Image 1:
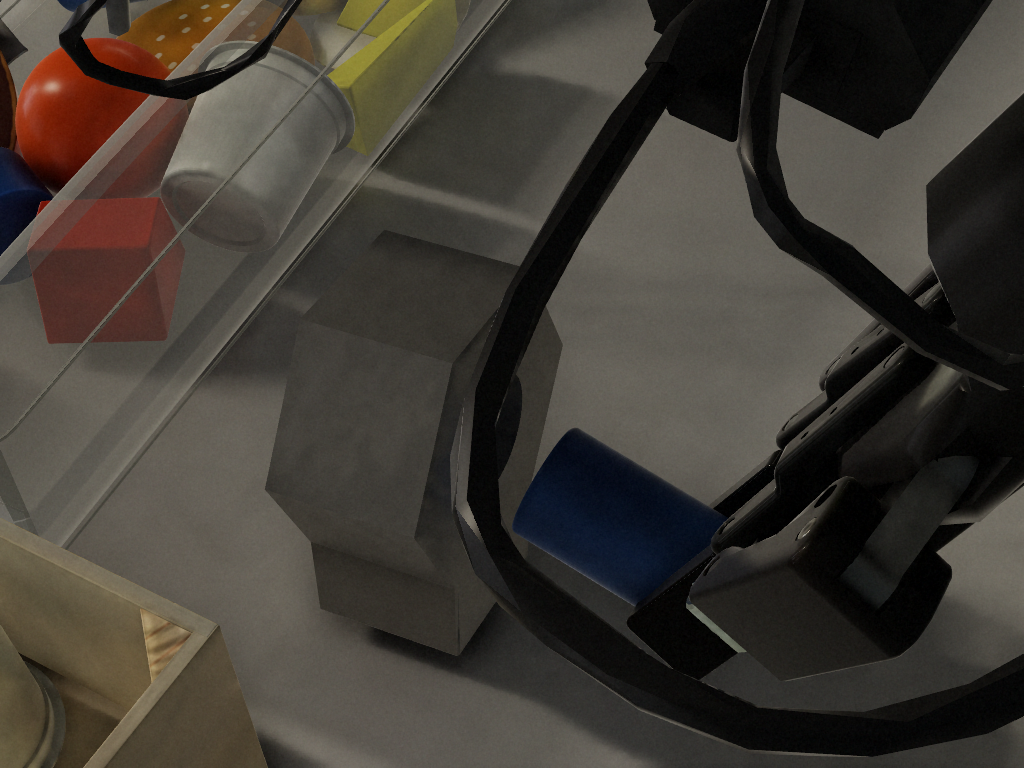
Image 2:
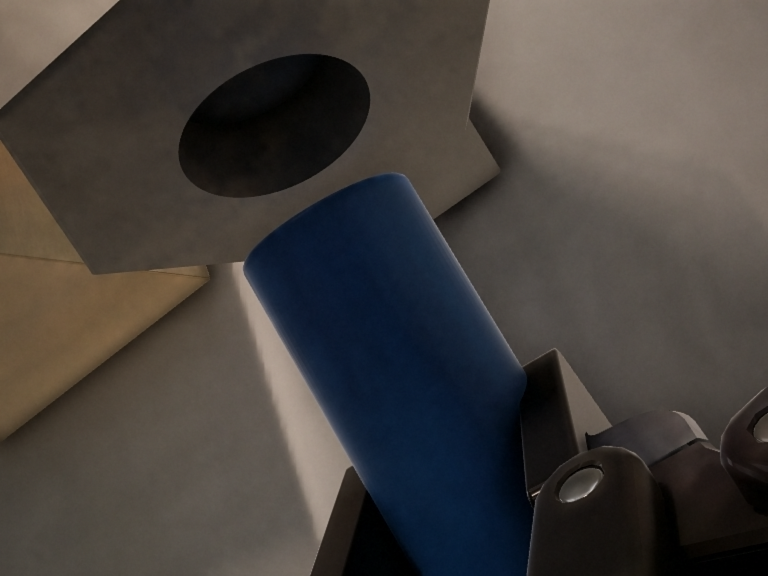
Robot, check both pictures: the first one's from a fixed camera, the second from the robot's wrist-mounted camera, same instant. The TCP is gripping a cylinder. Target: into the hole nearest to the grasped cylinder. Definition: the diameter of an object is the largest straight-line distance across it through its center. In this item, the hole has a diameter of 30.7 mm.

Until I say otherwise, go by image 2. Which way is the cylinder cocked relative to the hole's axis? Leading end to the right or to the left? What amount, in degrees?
4 deg left
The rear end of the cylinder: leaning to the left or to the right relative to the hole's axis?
Right
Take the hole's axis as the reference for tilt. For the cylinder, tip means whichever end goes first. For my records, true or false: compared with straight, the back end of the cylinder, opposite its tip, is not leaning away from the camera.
False
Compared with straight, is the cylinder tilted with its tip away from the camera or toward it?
It's tilted with its tip toward the camera.
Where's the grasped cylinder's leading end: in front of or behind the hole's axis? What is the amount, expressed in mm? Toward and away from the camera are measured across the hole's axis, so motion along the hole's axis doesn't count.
6.9 mm behind
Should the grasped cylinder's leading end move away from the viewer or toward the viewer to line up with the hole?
Toward
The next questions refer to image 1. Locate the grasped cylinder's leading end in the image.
[542, 477]
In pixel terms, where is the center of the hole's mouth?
[494, 435]
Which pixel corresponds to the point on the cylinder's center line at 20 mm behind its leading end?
[615, 521]
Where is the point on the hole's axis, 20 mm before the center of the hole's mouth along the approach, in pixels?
[572, 458]
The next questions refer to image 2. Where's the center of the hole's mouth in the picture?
[278, 132]
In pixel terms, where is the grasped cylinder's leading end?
[323, 221]
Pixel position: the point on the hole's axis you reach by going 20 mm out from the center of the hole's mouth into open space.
[330, 236]
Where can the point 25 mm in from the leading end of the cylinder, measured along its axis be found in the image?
[406, 363]
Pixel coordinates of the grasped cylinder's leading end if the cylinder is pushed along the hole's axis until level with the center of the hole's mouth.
[290, 155]
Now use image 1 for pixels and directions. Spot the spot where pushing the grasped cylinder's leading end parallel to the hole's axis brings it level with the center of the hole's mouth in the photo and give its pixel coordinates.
[490, 461]
